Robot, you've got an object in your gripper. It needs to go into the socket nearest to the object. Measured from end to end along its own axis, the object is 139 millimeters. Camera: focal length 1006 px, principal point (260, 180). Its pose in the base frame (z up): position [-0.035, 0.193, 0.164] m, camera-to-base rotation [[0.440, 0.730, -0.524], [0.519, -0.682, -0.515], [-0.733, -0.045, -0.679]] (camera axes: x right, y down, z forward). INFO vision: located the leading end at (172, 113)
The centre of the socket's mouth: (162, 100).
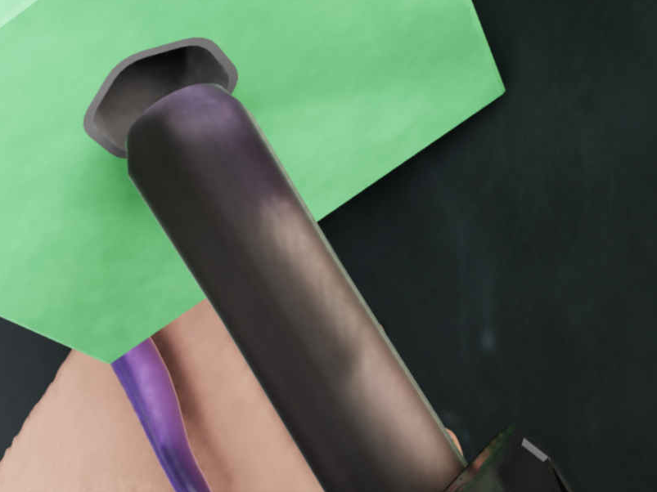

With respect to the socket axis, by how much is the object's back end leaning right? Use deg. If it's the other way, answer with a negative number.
2

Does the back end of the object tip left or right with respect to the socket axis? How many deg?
Right, 2°

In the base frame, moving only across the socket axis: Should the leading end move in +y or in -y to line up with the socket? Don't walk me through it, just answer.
-y

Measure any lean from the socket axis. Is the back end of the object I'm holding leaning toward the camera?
No.

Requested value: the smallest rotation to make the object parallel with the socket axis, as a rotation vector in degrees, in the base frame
[0, -8, 5]

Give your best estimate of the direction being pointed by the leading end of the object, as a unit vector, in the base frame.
[-0.99, 0.08, 0.15]

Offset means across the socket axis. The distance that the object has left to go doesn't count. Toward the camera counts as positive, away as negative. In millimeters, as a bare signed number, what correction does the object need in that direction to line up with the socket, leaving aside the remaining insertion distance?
-2.4

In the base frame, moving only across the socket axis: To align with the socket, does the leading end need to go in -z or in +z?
-z

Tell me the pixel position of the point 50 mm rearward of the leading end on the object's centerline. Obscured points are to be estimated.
(364, 424)

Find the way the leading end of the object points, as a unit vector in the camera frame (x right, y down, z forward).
[-0.50, -0.78, 0.38]

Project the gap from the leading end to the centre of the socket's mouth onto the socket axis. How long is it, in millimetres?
4.7 mm

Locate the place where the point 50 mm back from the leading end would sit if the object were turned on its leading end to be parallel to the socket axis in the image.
(344, 417)

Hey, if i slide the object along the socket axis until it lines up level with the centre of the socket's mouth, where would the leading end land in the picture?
(159, 90)

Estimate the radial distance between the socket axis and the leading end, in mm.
2.4 mm
